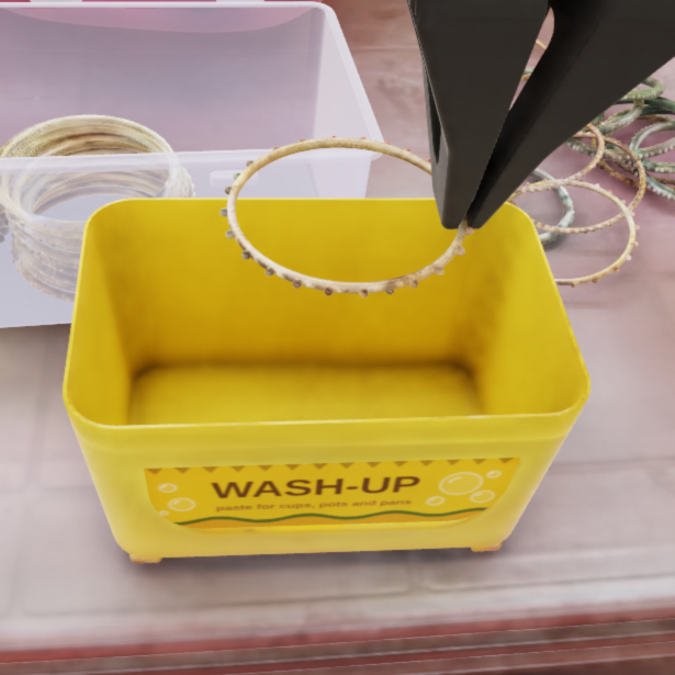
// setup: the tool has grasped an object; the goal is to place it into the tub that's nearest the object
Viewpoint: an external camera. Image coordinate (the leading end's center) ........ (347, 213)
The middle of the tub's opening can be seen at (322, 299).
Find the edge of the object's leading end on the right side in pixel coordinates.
(472, 223)
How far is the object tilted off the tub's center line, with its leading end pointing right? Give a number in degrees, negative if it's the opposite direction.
+0.4
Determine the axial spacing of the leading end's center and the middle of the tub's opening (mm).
32.4
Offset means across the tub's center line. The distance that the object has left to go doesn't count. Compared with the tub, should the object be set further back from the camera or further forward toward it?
Further back
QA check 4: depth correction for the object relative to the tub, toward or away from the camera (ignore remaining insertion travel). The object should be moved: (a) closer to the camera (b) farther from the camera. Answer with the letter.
b
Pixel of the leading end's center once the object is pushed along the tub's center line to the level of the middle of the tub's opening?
(338, 312)
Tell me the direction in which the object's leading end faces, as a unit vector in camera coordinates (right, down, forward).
[-0.05, 0.69, 0.72]
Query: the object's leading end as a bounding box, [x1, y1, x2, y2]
[222, 142, 472, 299]
